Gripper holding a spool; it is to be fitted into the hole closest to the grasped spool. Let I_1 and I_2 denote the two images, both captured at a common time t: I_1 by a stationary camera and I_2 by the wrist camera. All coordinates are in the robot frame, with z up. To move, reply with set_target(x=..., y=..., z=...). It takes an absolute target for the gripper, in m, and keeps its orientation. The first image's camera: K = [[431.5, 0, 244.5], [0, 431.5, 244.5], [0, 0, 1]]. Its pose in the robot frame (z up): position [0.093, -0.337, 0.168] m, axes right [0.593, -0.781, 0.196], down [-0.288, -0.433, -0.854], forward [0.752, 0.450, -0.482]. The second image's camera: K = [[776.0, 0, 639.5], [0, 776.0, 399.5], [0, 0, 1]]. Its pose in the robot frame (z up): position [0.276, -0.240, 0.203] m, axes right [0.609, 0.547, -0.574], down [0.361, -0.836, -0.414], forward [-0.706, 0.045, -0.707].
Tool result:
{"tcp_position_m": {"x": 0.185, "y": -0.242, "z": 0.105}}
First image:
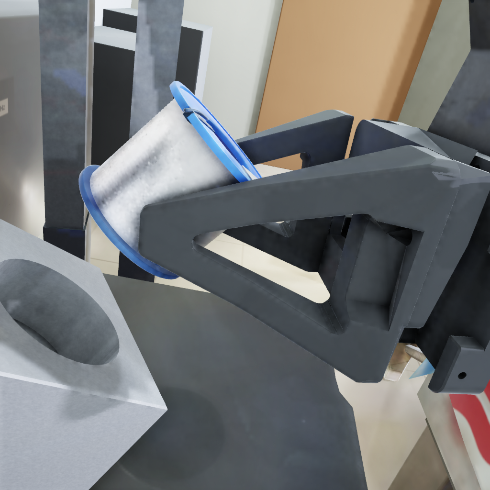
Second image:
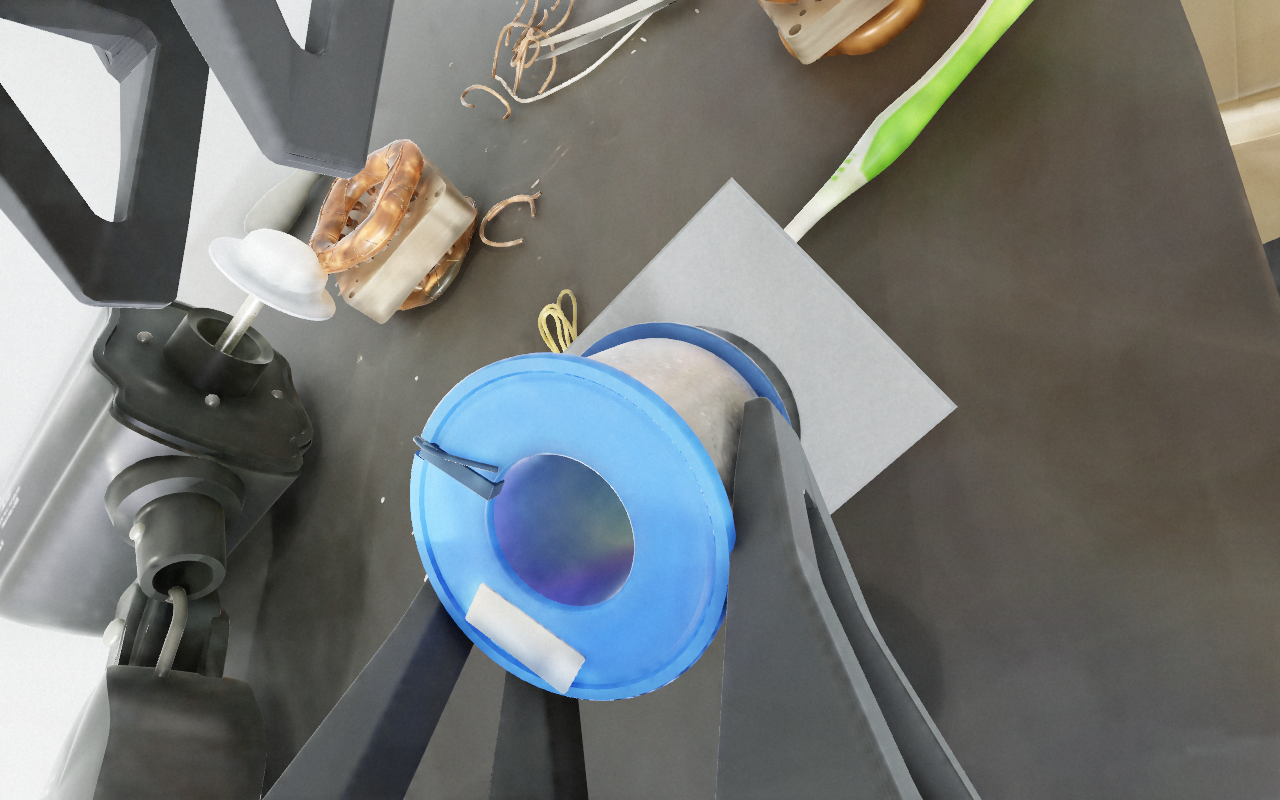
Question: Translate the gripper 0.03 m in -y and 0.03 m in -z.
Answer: set_target(x=0.185, y=-0.272, z=0.075)
